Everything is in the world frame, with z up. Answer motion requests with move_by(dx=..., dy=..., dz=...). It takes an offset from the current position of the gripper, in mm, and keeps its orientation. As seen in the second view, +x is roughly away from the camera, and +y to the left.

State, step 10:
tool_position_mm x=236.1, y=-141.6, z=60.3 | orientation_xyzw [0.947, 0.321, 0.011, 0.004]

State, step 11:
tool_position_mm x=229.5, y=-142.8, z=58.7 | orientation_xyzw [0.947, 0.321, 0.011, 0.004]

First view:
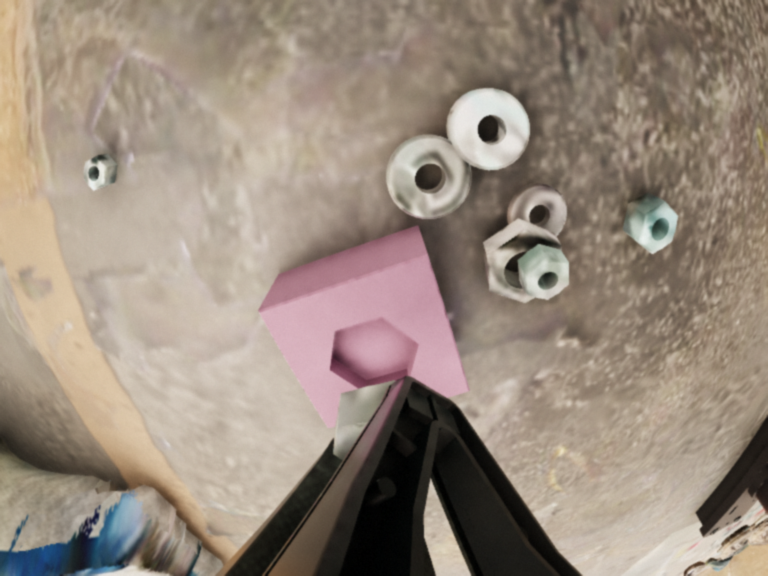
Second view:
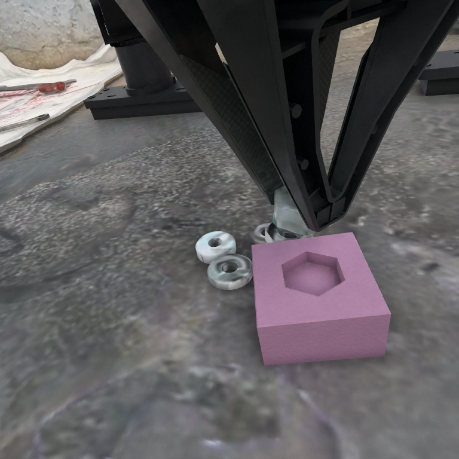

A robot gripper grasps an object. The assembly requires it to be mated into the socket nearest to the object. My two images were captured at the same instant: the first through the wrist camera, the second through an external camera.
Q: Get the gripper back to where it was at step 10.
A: move_by(dx=6.6, dy=1.2, dz=1.6)

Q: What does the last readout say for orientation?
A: [0.947, 0.321, 0.011, 0.004]

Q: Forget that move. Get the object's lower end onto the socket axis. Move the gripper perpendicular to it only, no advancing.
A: move_by(dx=-3.2, dy=-2.3, dz=0.0)
